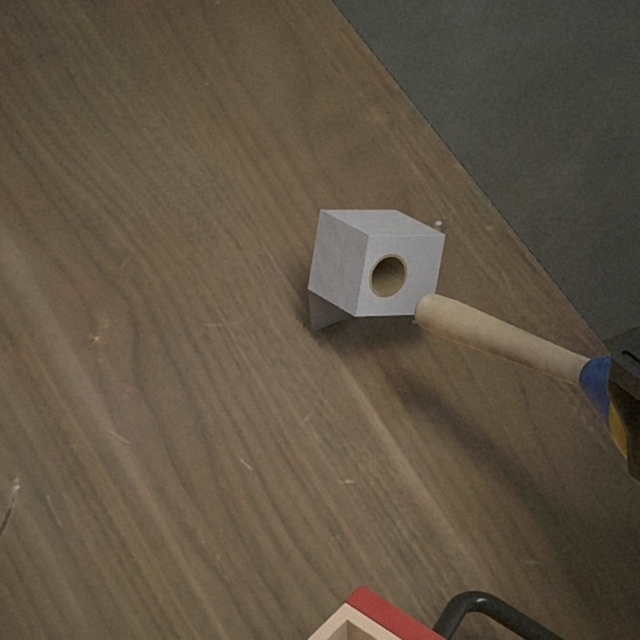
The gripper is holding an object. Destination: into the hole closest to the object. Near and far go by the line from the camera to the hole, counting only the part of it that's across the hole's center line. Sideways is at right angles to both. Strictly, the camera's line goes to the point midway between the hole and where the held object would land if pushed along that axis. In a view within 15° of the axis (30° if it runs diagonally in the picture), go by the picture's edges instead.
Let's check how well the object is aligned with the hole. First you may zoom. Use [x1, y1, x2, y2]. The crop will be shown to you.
[300, 170, 550, 420]
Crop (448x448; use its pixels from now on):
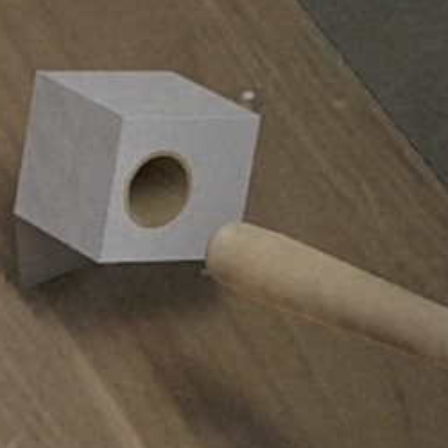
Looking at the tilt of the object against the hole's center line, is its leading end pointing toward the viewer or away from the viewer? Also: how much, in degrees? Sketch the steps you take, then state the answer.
If it were straight, the object would be seen about 40° from end-on
It's seen about 45° from end-on
Its back end leans 45 - 40 = 5° away from the viewer, so its leading end points toward the viewer
=> toward, 5°
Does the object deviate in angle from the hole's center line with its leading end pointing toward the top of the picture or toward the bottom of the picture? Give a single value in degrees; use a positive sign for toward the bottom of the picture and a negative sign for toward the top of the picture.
5
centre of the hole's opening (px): (157, 189)
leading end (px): (222, 248)
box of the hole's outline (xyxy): [128, 155, 187, 223]
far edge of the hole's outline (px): (182, 203)
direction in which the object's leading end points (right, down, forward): [-0.62, -0.27, 0.74]
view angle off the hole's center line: 39°
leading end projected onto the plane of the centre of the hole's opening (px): (148, 207)
